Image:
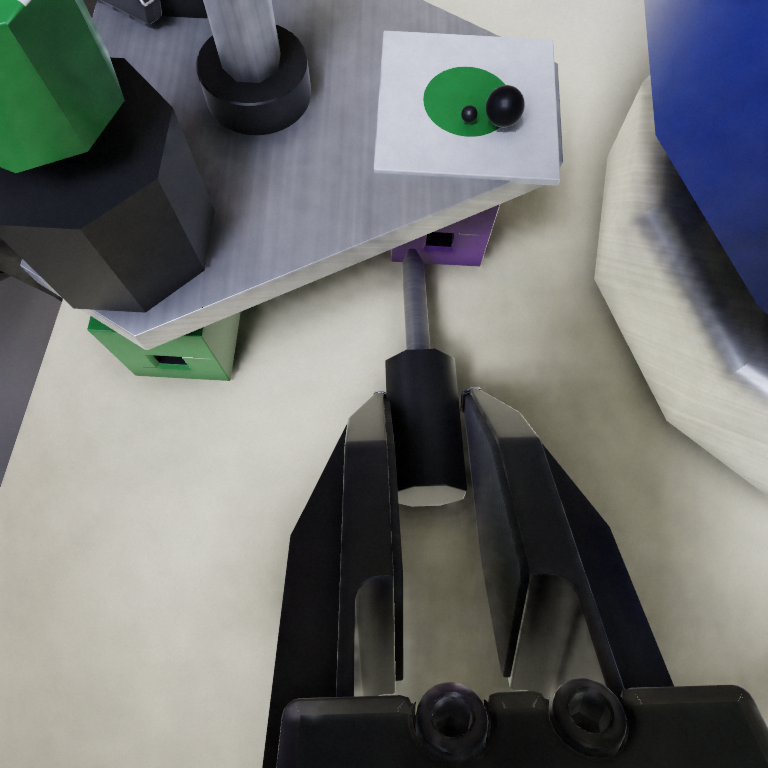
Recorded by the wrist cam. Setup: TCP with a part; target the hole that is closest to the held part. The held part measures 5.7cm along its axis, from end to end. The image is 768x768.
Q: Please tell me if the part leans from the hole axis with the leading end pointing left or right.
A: left
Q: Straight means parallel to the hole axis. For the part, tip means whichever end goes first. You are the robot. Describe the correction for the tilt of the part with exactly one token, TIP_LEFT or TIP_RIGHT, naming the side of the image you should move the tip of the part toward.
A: TIP_RIGHT
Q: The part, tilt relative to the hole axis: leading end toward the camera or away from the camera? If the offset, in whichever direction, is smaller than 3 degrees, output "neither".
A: away
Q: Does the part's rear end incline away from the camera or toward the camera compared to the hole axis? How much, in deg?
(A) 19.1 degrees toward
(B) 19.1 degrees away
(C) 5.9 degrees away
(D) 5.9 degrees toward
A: D
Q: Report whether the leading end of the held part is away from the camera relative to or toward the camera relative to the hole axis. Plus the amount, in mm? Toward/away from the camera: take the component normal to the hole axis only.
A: 1.4 mm toward
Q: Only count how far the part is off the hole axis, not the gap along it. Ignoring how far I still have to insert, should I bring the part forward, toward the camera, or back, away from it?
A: I should bring it back.
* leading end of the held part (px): (411, 250)
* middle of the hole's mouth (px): (439, 241)
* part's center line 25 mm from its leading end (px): (418, 346)
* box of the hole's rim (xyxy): [425, 232, 454, 249]
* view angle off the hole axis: 56.9 degrees
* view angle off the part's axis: 51.9 degrees
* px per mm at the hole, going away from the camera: 2.4
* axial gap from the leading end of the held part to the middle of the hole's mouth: 3.5 mm
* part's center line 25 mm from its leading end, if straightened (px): (406, 352)
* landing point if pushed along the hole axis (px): (412, 237)
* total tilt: 8.1 degrees
